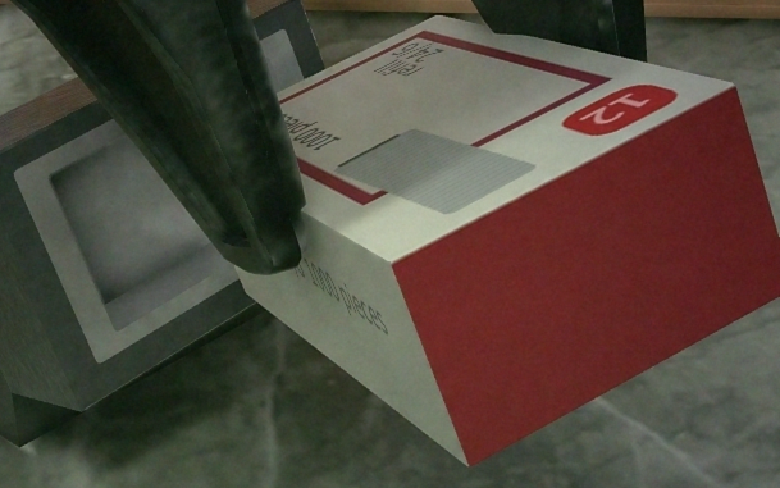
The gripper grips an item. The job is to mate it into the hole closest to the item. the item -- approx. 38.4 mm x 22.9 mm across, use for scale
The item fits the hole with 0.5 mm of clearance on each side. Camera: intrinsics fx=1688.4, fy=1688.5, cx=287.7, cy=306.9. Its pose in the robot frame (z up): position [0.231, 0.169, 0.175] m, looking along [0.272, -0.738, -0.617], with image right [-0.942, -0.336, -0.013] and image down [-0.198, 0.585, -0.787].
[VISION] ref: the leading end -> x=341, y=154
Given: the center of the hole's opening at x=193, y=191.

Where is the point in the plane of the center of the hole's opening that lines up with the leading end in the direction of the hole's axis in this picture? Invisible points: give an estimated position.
x=238, y=153
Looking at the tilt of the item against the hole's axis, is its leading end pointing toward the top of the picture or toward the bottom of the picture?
up
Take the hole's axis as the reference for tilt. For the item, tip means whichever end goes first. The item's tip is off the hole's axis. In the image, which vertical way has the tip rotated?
Up
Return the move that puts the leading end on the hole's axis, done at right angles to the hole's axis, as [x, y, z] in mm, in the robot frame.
[3.6, 8.2, -2.1]
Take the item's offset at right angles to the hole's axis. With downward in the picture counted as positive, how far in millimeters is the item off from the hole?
-6 mm
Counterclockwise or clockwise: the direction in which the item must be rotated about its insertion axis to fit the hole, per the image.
clockwise
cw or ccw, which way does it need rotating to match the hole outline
cw
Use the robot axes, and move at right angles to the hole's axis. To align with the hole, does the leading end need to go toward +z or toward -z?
-z
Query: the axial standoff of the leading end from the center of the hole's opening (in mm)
25 mm
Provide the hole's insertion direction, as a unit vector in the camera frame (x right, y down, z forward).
[-0.57, -0.08, 0.82]
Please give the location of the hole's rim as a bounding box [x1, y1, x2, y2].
[46, 56, 325, 333]
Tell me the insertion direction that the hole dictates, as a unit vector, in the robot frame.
[0.77, -0.46, -0.44]
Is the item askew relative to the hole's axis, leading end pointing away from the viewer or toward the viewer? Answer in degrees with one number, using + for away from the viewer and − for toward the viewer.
+14
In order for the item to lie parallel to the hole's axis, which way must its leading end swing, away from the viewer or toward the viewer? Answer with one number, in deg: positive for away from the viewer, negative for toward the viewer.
-14
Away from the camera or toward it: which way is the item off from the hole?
away
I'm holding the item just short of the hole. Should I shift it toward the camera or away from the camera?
I should shift it toward the camera.
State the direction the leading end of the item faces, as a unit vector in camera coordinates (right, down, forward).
[-0.34, -0.25, 0.91]
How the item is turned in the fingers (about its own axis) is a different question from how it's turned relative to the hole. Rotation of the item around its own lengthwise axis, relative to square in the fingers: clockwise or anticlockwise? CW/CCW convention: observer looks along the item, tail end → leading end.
anticlockwise
